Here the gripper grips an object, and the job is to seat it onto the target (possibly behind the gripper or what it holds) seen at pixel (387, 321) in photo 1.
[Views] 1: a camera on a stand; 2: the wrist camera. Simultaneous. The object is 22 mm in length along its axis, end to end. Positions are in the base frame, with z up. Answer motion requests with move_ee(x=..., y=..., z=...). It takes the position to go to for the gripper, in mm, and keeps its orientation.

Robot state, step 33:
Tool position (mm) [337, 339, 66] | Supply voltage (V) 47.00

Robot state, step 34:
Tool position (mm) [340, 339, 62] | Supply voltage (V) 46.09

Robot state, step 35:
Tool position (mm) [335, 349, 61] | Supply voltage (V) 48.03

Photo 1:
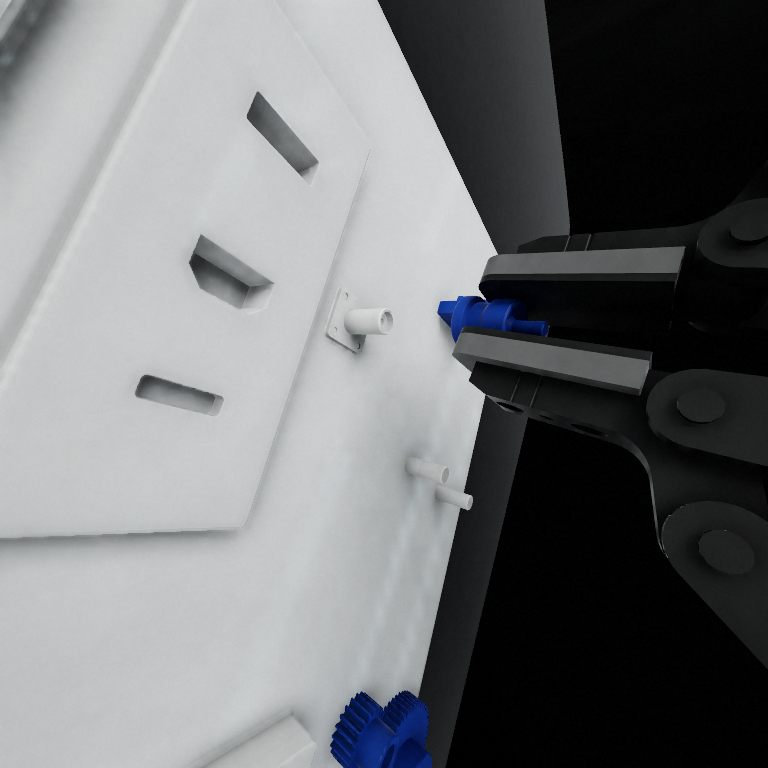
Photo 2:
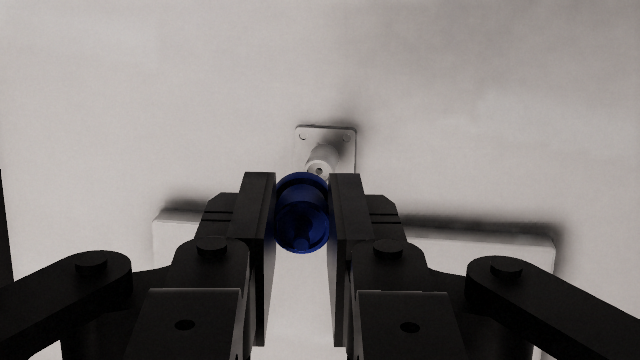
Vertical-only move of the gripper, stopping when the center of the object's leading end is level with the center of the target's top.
move_ee(x=335, y=349, z=36)
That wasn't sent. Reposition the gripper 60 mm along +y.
move_ee(x=335, y=409, z=61)
